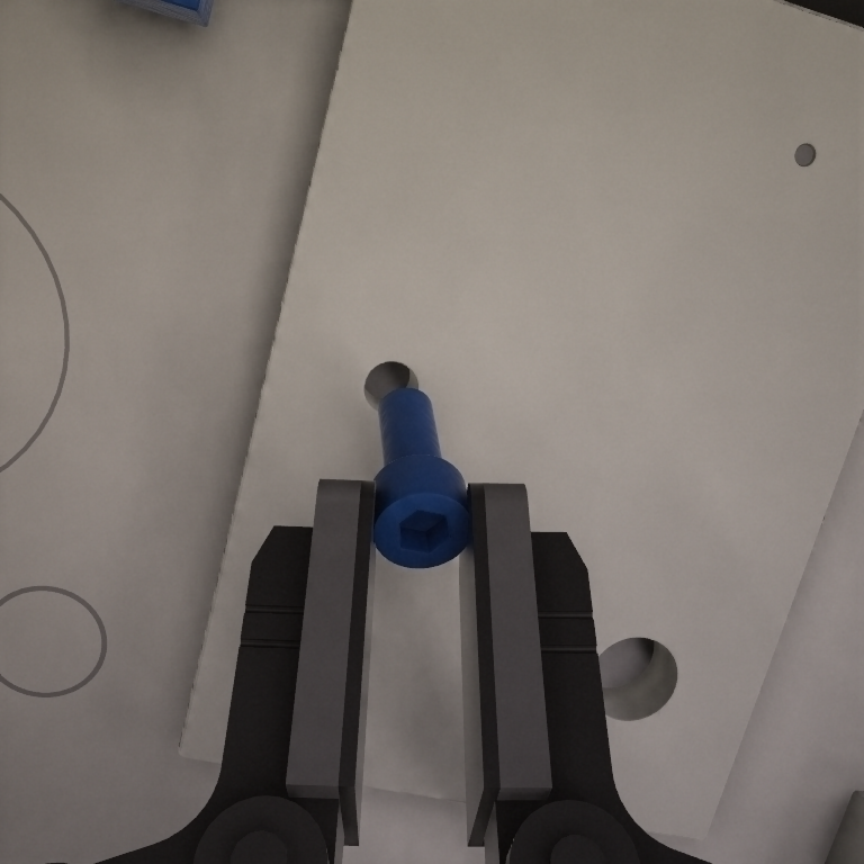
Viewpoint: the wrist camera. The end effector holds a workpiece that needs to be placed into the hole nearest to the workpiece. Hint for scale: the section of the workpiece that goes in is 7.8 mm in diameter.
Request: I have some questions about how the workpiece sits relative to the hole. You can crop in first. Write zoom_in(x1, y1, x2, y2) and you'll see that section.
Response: zoom_in(240, 280, 560, 600)
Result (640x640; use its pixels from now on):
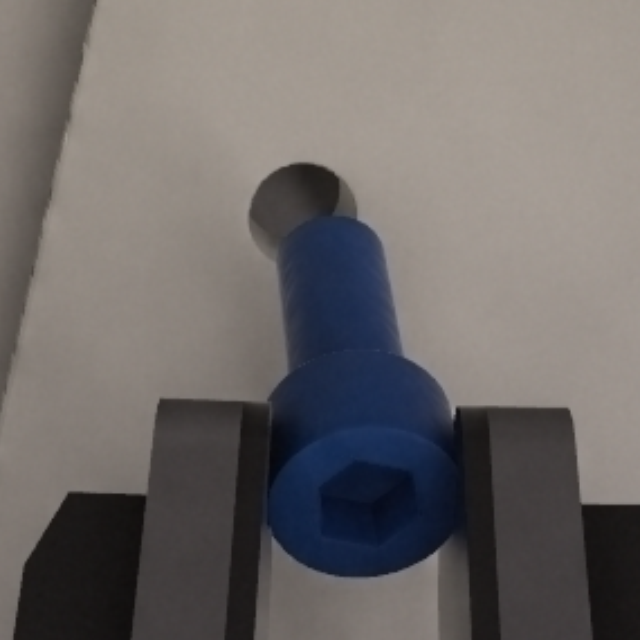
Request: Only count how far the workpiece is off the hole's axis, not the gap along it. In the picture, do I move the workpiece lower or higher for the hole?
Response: Move it lower in the picture.
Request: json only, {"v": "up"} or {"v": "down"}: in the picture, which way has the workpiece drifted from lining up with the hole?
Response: {"v": "up"}
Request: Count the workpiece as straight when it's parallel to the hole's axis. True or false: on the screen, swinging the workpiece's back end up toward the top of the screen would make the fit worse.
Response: False
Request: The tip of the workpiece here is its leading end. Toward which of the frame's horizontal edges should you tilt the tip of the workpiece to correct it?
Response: Toward the bottom edge
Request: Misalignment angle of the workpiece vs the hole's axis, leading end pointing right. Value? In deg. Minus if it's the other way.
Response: +1
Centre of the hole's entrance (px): (302, 216)
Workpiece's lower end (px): (330, 257)
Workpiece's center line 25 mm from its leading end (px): (363, 487)
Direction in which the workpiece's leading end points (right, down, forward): [-0.10, -0.58, 0.81]
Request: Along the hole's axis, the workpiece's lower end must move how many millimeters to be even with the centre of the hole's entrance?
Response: Unclear when looking along the axis: probably 20 to 37 mm. A look from the side would help.
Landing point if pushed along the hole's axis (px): (303, 196)
